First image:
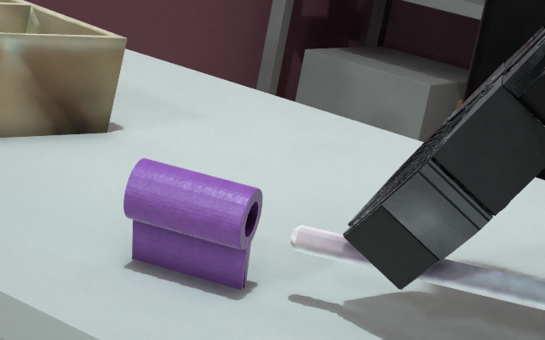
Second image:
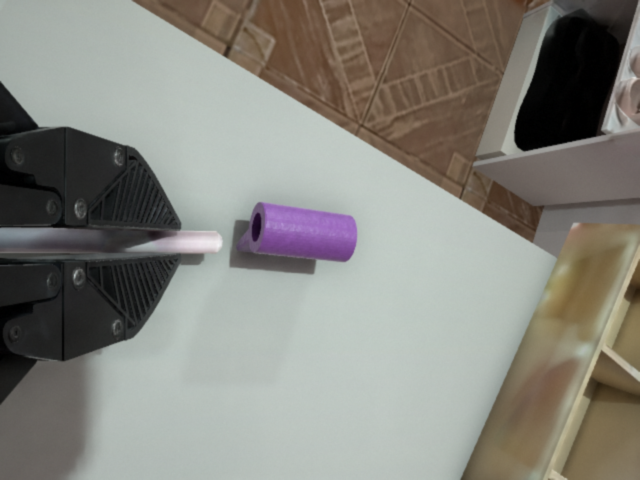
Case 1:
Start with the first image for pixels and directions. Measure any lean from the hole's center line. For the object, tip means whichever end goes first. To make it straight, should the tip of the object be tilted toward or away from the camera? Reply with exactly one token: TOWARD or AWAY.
AWAY
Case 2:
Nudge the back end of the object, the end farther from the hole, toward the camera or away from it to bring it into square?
Toward the camera
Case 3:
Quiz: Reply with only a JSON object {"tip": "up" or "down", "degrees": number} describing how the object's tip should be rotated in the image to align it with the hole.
{"tip": "up", "degrees": 2}
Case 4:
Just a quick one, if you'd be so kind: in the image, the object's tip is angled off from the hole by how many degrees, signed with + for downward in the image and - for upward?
+2°
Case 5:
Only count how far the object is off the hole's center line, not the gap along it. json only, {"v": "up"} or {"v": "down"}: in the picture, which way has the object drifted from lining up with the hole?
{"v": "down"}
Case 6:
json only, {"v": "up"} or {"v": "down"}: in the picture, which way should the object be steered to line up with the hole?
{"v": "up"}
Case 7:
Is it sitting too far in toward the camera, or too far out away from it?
Too far out away from it
